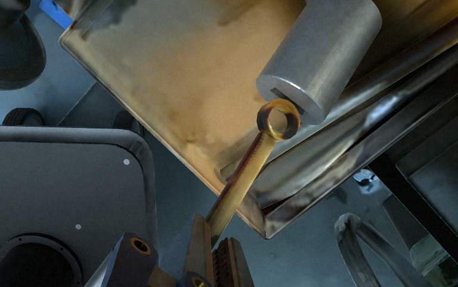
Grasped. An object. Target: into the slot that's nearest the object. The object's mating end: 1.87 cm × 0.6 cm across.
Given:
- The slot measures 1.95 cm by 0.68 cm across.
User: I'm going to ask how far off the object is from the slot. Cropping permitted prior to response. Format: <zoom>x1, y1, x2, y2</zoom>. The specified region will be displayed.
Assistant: <zoom>200, 70, 360, 230</zoom>
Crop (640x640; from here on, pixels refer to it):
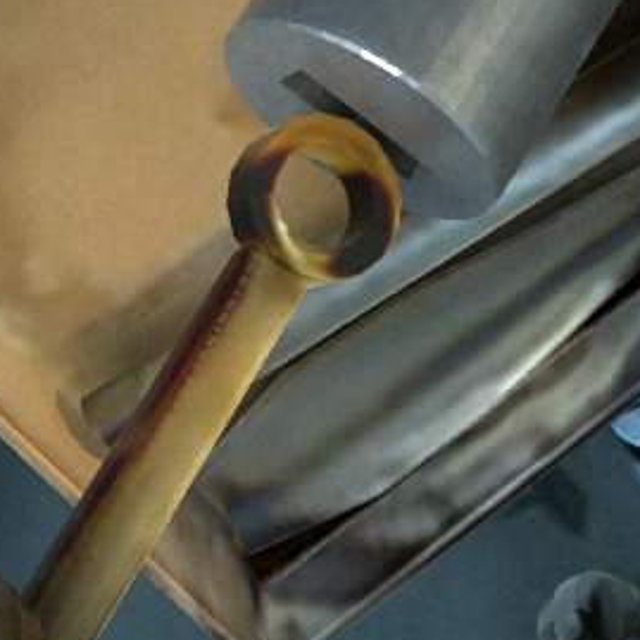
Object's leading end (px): (353, 137)
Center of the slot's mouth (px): (355, 126)
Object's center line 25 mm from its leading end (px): (246, 313)
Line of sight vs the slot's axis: 68.0°
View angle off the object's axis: 63.5°
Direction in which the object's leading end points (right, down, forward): [0.51, -0.80, 0.31]
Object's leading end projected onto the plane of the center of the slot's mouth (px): (358, 129)
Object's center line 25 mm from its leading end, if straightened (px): (238, 315)

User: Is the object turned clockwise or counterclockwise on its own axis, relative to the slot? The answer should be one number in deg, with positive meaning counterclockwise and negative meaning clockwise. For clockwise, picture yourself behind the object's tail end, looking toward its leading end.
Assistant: -0.8

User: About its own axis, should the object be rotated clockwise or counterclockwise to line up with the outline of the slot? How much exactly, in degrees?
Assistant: 0.8° counterclockwise

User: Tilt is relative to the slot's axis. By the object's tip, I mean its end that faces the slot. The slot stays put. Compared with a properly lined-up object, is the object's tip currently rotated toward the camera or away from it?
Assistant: The tip is rotated 4.8° away from the camera.

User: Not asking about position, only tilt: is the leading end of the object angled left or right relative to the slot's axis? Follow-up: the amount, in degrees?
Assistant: 1.4° left
